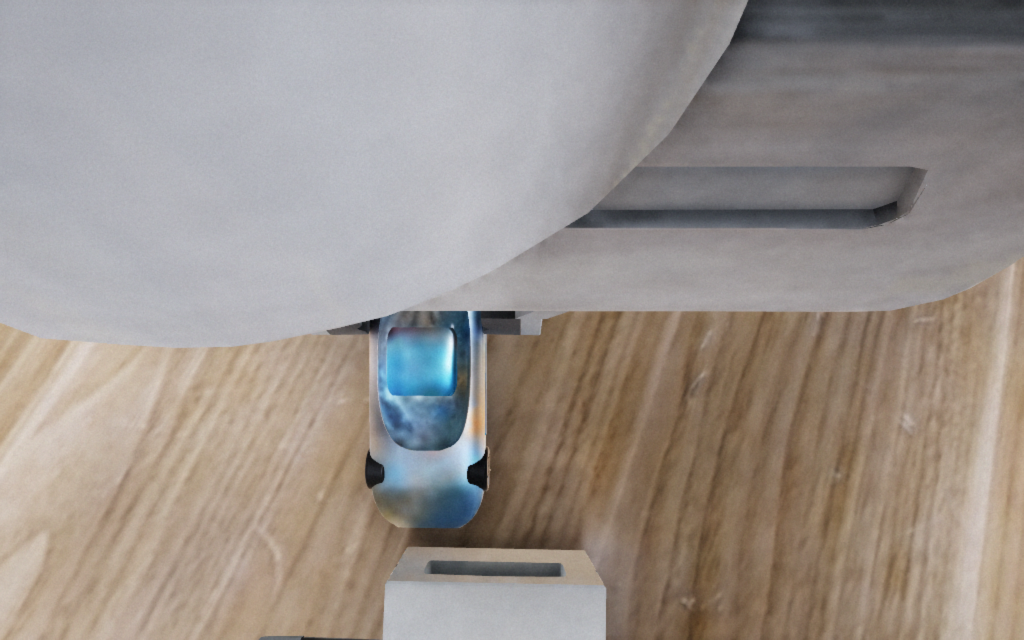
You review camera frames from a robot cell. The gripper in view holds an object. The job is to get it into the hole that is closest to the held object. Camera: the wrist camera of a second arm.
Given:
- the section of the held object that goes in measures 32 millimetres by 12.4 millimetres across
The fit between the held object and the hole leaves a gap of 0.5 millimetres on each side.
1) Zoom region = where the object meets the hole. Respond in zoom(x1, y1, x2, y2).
zoom(150, 140, 650, 640)
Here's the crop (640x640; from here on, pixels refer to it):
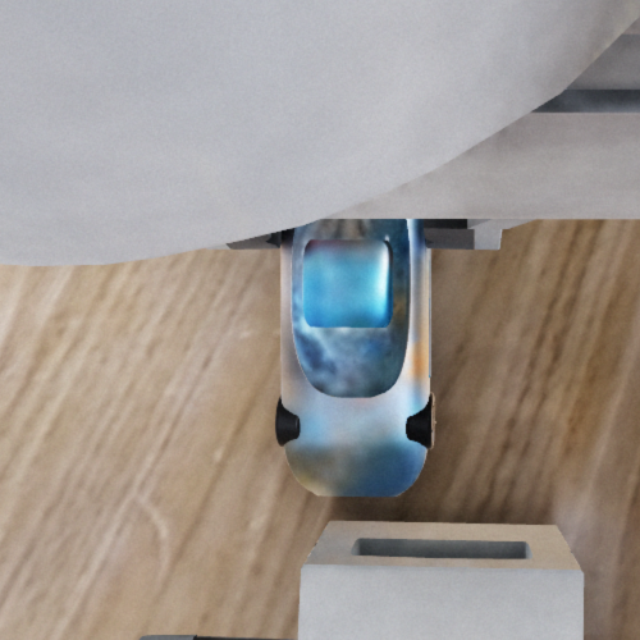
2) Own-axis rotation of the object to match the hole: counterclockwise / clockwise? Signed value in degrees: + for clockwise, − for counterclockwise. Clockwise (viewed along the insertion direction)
-3
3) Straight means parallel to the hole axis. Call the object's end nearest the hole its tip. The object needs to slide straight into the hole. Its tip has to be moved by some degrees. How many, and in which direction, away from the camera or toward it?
7 degrees, toward the camera.
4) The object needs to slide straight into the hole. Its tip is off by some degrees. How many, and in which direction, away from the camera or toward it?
7 degrees, away from the camera.
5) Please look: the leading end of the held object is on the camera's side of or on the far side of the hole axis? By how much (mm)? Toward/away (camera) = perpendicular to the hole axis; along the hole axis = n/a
18.1 mm to the far side
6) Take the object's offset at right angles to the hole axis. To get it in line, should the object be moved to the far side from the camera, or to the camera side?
To the camera side, 18.1 mm.
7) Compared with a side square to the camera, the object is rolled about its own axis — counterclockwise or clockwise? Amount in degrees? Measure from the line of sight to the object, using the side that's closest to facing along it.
9 degrees clockwise
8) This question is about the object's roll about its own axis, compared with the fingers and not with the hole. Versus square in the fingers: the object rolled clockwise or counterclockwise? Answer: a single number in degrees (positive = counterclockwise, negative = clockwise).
-2
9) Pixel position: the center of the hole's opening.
(442, 548)
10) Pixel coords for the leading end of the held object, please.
(357, 495)
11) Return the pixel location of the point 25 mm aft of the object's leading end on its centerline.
(357, 374)
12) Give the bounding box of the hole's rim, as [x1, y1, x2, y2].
[348, 537, 534, 560]
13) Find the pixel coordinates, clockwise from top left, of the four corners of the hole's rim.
(356, 537), (527, 541), (534, 560), (348, 556)
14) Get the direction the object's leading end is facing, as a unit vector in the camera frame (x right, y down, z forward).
[0.00, 1.00, 0.01]
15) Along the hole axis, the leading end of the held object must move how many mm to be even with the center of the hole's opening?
5.8 mm
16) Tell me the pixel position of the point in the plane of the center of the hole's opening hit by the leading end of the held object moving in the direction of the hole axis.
(355, 525)
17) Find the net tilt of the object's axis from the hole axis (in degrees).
7
